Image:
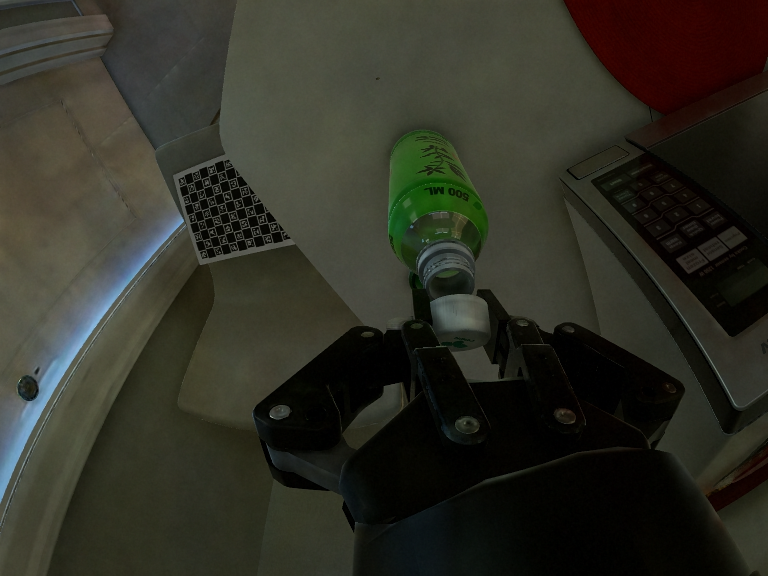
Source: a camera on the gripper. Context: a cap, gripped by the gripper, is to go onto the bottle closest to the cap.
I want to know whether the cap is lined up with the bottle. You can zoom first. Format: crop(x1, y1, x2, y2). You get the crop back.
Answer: crop(380, 230, 510, 360)
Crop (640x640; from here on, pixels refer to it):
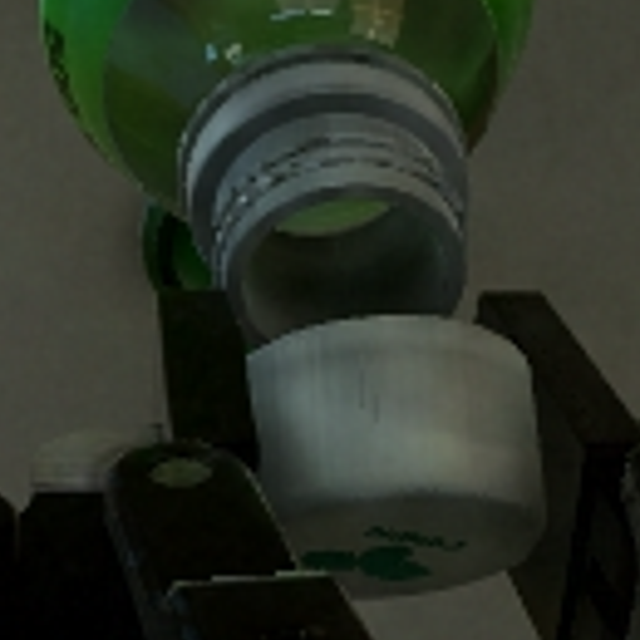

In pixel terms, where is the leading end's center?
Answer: [374, 382]

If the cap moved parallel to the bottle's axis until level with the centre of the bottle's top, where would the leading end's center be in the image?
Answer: [355, 282]

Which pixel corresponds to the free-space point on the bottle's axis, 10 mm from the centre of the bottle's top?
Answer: [358, 349]

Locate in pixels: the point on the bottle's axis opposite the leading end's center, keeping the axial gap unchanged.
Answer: [364, 384]

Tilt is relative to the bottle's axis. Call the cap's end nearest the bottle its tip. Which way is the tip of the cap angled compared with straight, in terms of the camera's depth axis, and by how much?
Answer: Toward the camera, 21°

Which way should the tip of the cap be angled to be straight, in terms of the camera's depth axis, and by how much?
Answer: Away from the camera, 21°

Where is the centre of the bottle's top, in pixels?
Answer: [346, 283]

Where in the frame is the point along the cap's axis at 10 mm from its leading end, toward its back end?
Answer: [382, 480]

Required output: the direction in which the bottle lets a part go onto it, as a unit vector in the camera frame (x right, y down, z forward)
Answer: [0.03, -0.63, 0.77]

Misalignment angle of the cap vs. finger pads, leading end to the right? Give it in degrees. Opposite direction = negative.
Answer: 0

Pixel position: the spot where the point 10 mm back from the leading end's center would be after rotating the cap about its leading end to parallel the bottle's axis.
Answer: [388, 457]

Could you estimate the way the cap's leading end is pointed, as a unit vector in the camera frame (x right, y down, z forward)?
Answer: [0.02, -0.88, 0.48]

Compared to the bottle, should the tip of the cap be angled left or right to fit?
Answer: Left.

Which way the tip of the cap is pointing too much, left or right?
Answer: It points too much to the right.
